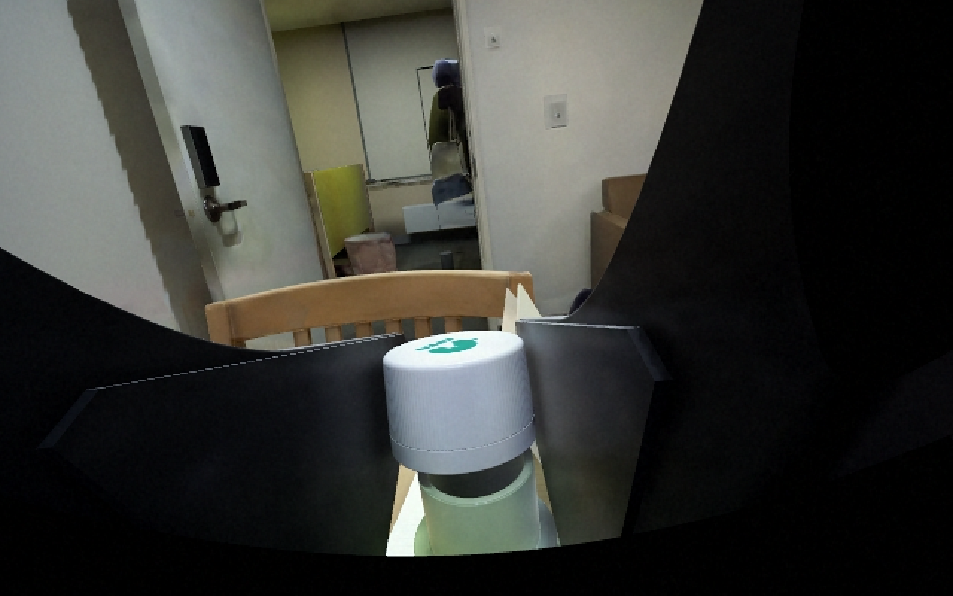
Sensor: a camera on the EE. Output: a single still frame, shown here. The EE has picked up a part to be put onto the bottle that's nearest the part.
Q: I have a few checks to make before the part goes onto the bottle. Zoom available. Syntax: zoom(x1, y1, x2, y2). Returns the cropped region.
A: zoom(350, 310, 580, 540)
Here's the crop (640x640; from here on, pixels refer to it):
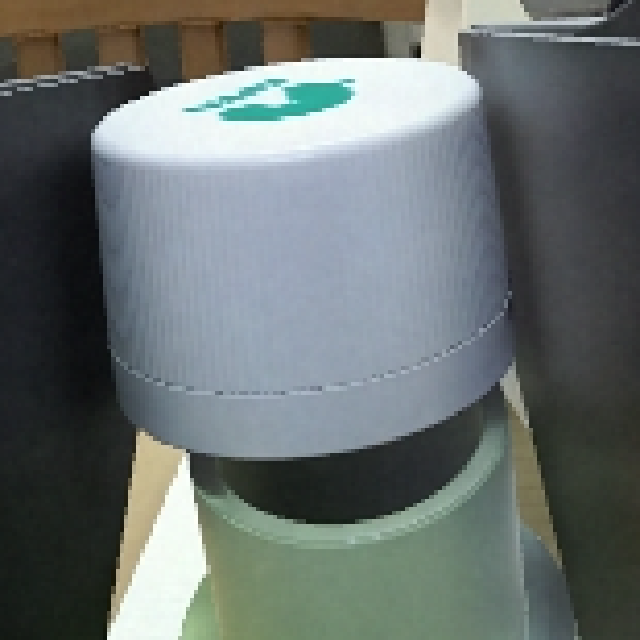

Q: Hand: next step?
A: Swing the part's top 11° toward the viewer, pivoting on its leading end. Shift the part 1.6 mm to the right and 1.5 mm toward the viewer. Then guide it straight on.

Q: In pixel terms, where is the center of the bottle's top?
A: x=347, y=421

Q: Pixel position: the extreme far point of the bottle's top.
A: x=332, y=326

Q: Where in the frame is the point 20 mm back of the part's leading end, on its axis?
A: x=286, y=105

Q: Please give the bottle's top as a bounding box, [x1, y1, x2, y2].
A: [185, 324, 509, 544]

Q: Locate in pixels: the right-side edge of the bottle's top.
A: x=506, y=394

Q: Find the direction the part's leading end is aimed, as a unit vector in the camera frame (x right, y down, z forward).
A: [0.12, 0.99, 0.12]

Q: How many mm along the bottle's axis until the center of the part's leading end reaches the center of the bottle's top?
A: 5.1 mm

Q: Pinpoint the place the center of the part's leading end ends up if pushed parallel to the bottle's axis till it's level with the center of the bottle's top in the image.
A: x=325, y=412
